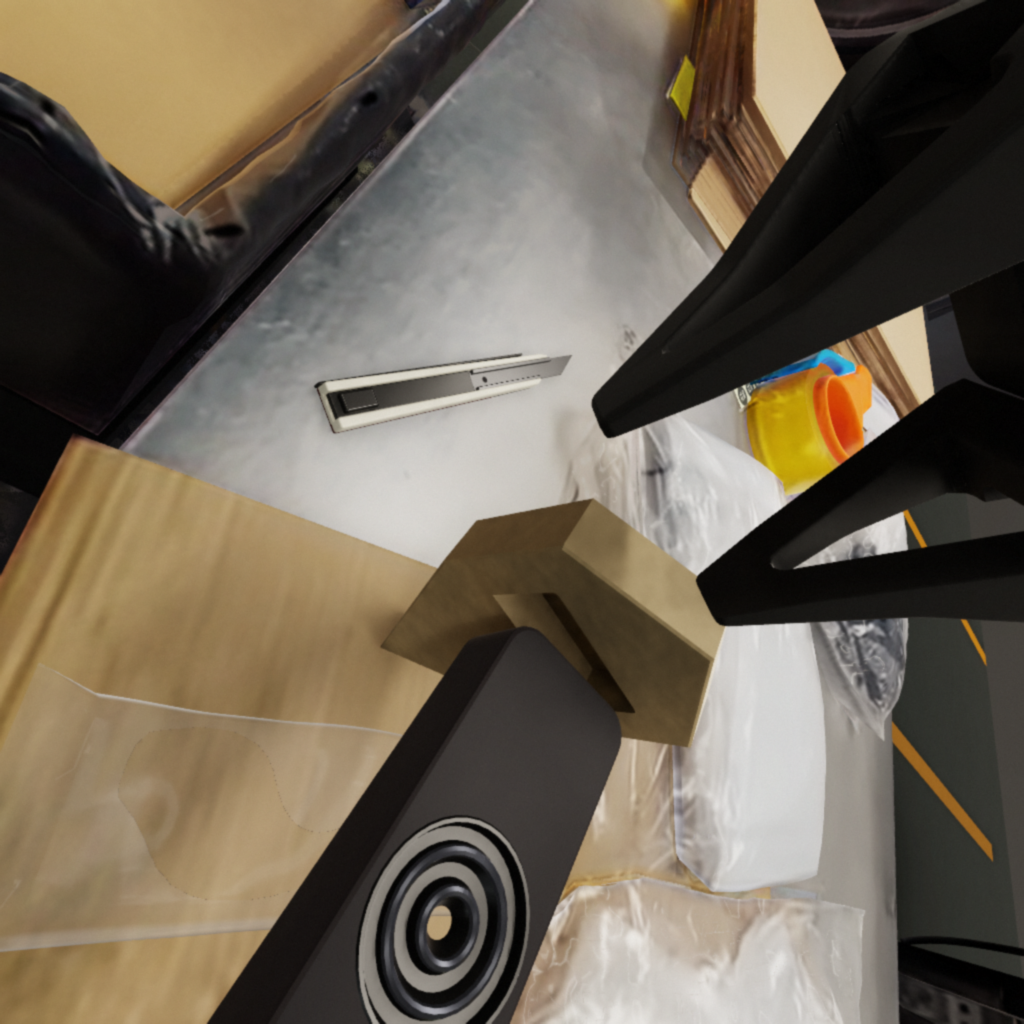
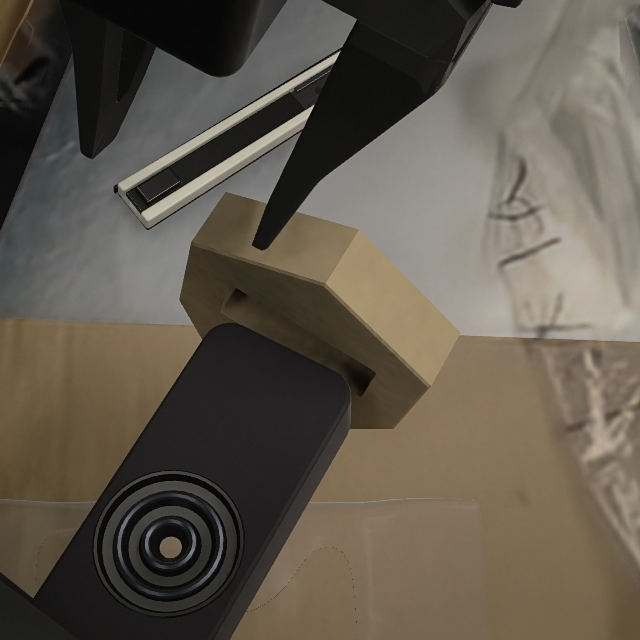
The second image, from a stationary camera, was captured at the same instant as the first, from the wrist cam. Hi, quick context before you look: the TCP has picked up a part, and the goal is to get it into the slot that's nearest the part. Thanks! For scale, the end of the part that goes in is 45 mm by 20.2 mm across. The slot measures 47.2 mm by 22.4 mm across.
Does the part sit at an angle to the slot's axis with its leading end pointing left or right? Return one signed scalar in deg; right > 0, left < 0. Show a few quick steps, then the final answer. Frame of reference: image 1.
Leading end at (555, 672)
50 mm back along its center line: (459, 856)
If it were straight, that would be at (456, 854)
The difference has a component of 3.7 px right
At about 4.72 px/mm, that's 3.7 / 4.72 = 0.8 mm
Its back end leans asin(0.8 / 50) = 1° that way, so its leading end points left
So: -1

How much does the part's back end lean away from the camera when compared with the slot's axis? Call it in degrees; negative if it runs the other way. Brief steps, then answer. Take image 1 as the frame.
If it were straight, the part would be seen about 62° from end-on
It's seen about 61° from end-on
Its back end leans 62 - 61 = 1° toward the camera, so its leading end points away from the camera
So: -1

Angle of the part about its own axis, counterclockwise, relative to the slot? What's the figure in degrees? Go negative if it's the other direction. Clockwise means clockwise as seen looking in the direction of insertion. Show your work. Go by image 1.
Across its leading end, its midline runs from (510, 626) to (597, 717)
Matched to the slot, that would run from (520, 624) to (586, 716)
So it's rolled about 12° counterclockwise
So: 12

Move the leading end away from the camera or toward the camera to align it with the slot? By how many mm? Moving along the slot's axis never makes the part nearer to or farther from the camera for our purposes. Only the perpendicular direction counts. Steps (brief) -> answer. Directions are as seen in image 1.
Image 1: leading end at (555, 672), slot at (565, 655)
Image 2: leading end at (291, 361), slot at (296, 341)
Let g be the gap along the axis, d the offset away from image 1's camera, and s the offset to the right in image 1
s ≈ -0.3 mm
In image 1 it looks 5.5 mm out along the axis: 0.87 g + 0.5 d = 5.5
In image 2 it looks 1.5 mm across the axis (right is positive): 0.71 d + 0.7 s = 1.5
Solving: g = 4.9 mm, d = 2.4 mm
So: 2.4 mm toward
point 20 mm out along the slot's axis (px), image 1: (532, 716)
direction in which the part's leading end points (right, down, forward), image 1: [0.46, -0.62, 0.64]
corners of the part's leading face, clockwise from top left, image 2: (230, 315), (351, 375), (349, 405), (234, 347)
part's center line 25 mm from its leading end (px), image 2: (245, 434)
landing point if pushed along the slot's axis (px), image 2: (299, 346)
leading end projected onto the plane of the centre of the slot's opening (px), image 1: (562, 658)
